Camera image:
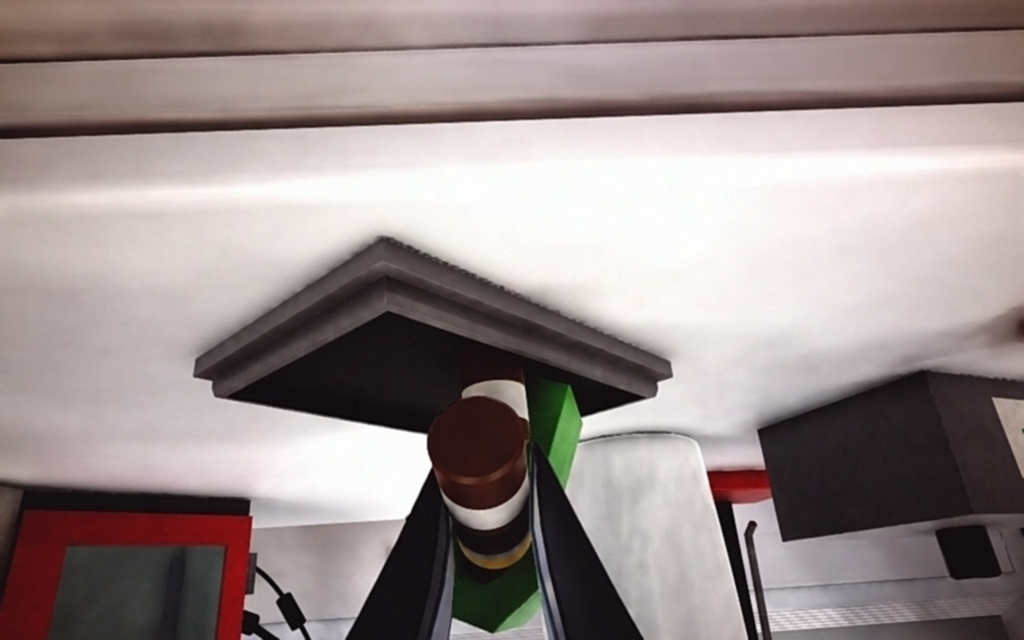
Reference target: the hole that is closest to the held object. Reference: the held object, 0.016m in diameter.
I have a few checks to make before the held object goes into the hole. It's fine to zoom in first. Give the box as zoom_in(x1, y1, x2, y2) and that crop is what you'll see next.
zoom_in(370, 340, 670, 640)
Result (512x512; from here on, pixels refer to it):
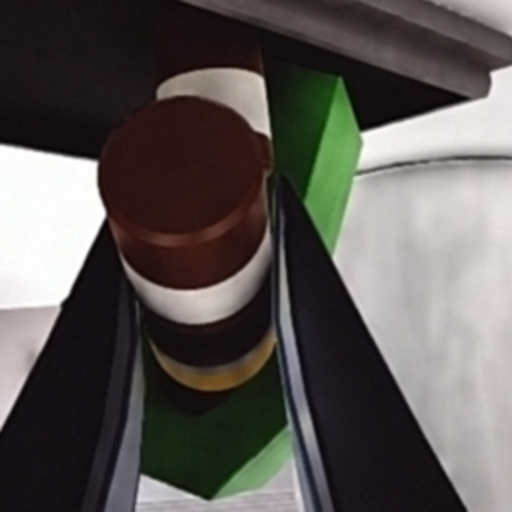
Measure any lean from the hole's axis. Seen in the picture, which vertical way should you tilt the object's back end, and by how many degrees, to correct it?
Down, 15°
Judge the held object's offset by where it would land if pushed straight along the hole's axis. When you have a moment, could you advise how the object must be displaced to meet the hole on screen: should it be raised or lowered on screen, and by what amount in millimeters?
Lowered, 0.7 mm
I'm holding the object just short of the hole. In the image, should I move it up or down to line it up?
down
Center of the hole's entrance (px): [183, 347]
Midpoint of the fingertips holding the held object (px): [199, 209]
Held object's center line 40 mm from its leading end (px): [182, 175]
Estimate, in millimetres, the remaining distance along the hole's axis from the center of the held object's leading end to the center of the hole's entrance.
Unclear when looking along the axis: roughly 18 to 36 mm. A side view would help.
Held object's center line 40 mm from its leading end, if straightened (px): [124, 286]
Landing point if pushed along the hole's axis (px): [246, 341]
